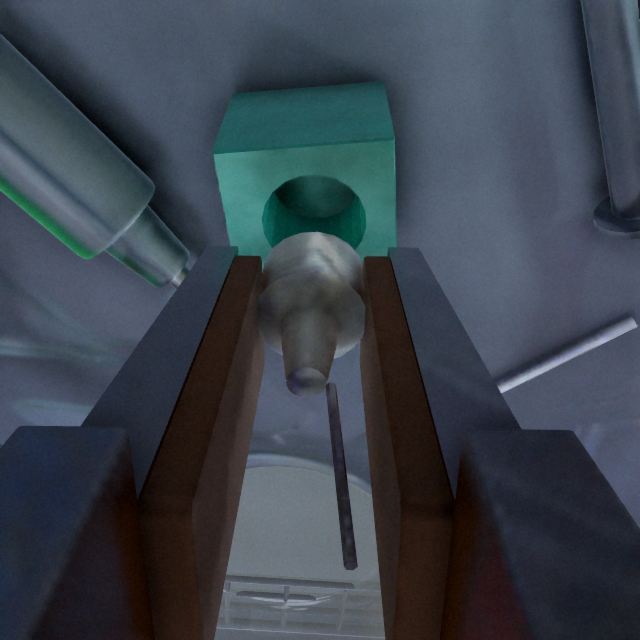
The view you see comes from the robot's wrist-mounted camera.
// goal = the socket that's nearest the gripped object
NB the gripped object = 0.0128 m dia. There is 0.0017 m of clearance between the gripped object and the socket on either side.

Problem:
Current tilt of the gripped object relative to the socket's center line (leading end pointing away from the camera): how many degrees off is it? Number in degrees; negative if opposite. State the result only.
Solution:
0.3
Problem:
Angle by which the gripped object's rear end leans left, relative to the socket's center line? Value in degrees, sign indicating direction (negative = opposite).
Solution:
1.0
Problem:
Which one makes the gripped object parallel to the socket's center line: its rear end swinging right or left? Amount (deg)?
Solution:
Right, 1.0°
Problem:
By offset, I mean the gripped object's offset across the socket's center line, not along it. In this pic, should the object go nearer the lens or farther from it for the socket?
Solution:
Farther
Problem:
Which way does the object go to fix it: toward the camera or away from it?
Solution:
Away from the camera, 4 mm.
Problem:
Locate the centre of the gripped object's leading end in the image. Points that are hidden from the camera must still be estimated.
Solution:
(313, 277)
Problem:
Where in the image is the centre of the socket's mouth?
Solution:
(314, 223)
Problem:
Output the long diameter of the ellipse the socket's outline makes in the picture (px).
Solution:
104 px
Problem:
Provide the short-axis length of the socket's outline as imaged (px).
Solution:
92 px
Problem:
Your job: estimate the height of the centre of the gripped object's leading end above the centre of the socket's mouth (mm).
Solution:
22 mm
